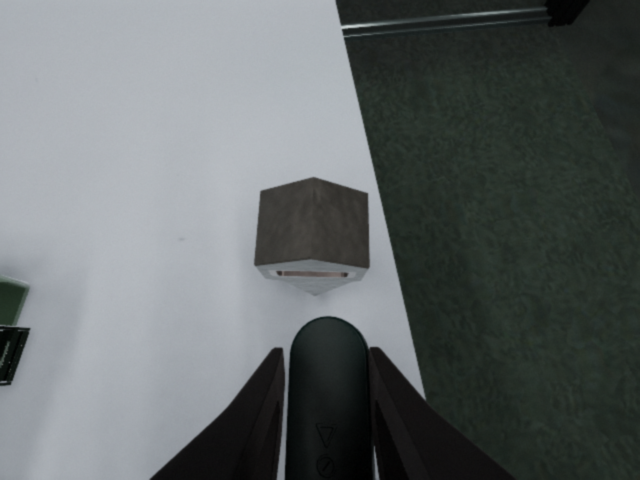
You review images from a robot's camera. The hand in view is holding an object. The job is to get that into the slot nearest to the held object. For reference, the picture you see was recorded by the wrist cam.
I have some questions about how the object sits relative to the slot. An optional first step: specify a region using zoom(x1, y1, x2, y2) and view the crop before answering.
zoom(130, 150, 460, 480)
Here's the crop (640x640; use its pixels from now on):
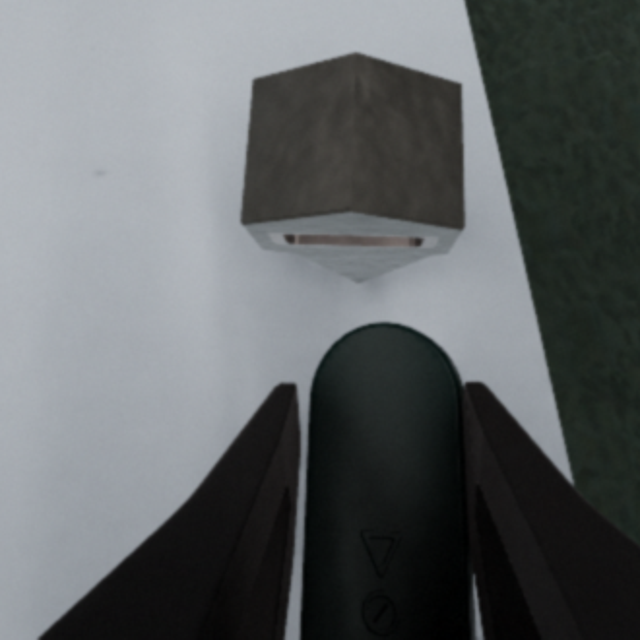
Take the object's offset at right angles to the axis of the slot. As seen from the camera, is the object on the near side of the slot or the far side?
near
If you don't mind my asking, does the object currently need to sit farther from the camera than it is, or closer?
farther
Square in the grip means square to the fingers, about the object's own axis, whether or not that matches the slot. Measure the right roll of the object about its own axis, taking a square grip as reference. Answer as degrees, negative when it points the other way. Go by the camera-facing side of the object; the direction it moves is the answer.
-14.8
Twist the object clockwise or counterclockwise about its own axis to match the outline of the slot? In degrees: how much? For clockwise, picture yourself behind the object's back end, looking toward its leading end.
15.2° clockwise
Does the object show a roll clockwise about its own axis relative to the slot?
No
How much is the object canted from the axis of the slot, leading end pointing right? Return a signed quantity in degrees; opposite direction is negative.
-0.7
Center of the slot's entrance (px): x=353, y=240
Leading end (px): x=387, y=324
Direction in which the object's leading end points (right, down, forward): [0.01, -0.94, 0.33]
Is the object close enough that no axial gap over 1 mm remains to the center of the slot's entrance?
No
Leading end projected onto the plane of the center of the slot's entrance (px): x=389, y=235
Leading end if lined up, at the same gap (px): x=351, y=326
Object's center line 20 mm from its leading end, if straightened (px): x=385, y=446
